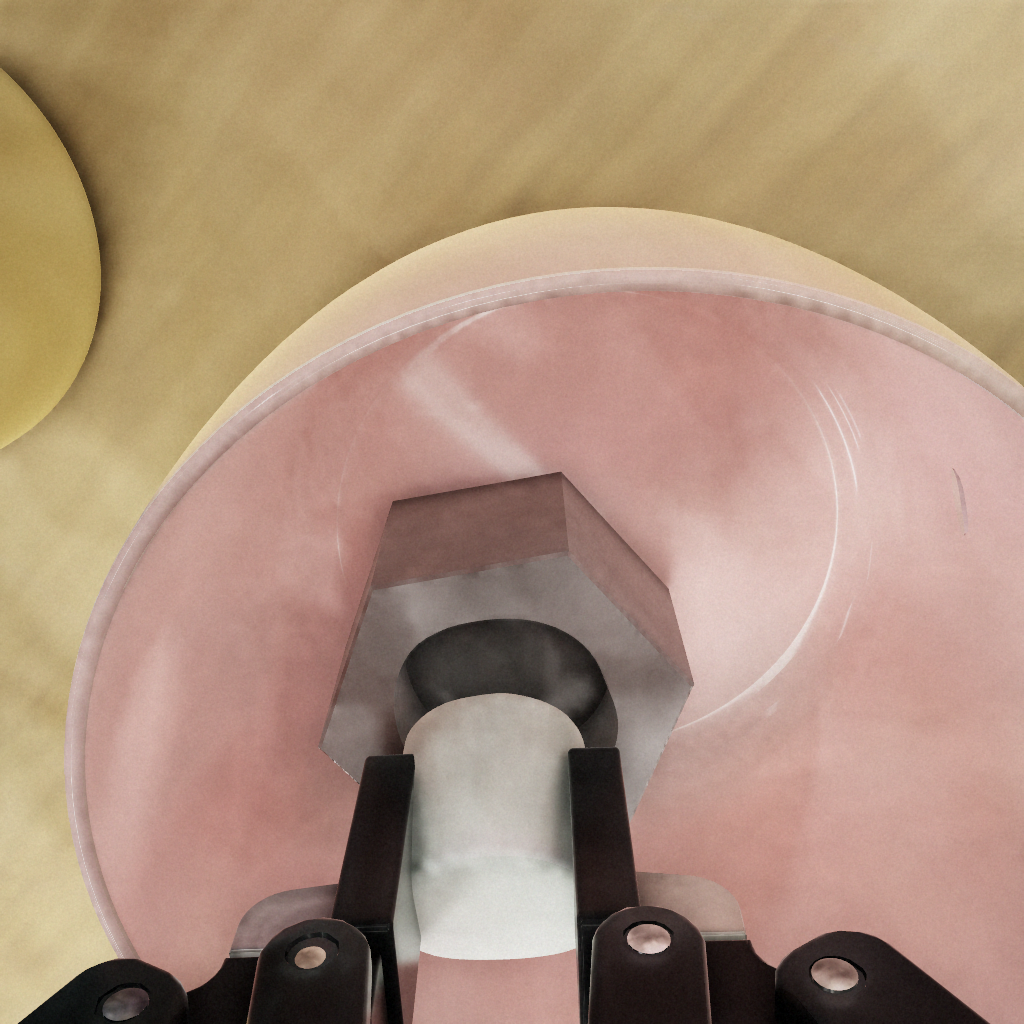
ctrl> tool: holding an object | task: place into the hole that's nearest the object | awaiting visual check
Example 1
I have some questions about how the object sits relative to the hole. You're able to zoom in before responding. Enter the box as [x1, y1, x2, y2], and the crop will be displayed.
[190, 494, 720, 1024]
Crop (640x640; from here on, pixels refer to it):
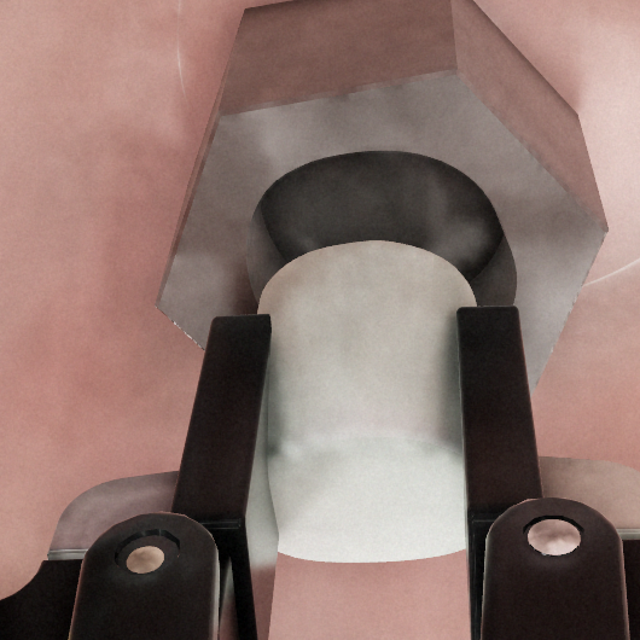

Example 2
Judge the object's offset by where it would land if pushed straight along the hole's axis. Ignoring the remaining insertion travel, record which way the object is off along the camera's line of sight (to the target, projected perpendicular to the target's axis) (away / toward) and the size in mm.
Away, 2 mm

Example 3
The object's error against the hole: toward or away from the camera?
Away

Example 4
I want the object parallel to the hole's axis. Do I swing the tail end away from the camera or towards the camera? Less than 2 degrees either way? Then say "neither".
Towards

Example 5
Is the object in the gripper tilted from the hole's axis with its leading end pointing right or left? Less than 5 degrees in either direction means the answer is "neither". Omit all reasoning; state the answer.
neither

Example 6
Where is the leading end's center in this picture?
[370, 304]

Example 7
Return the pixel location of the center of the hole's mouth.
[378, 270]

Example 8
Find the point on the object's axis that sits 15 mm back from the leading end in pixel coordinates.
[371, 406]

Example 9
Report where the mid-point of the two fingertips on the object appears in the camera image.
[369, 379]

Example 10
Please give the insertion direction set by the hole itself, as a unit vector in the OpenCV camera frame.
[0.00, -0.38, 0.92]

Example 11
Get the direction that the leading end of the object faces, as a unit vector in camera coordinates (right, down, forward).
[-0.01, -0.66, 0.75]

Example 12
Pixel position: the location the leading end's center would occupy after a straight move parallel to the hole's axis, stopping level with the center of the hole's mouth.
[371, 286]

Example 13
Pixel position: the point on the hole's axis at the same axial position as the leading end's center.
[378, 287]
